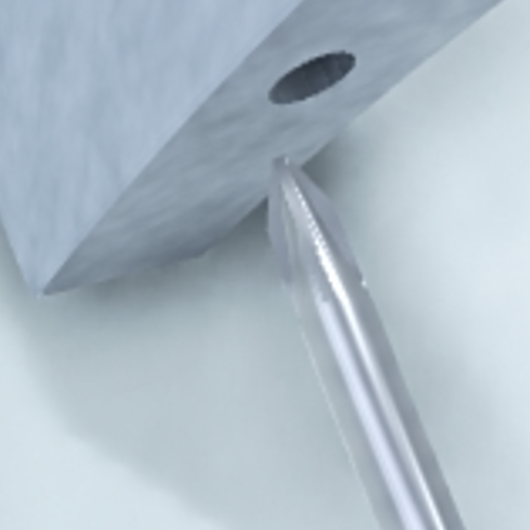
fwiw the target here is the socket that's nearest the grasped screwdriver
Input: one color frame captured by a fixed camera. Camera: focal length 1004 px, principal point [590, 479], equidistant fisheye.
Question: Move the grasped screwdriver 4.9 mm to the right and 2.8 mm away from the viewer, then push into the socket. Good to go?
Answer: Not yet. Swing the grasped screwdriver's rear end 5 degrees to the right and 5 degrees away from the viewer, pivoting on its leading end. Then make that move, and slide it straight in.

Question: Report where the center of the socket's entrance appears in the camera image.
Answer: [312, 78]

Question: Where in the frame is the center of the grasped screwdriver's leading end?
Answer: [279, 159]

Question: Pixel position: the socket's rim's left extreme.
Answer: [268, 100]

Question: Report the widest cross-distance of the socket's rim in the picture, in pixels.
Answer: 96 px

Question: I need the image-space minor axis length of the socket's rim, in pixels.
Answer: 35 px

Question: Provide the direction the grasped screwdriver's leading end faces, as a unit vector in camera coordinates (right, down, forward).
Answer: [-0.38, -0.92, -0.01]

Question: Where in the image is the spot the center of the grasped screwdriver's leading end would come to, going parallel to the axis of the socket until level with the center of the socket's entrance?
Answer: [249, 94]
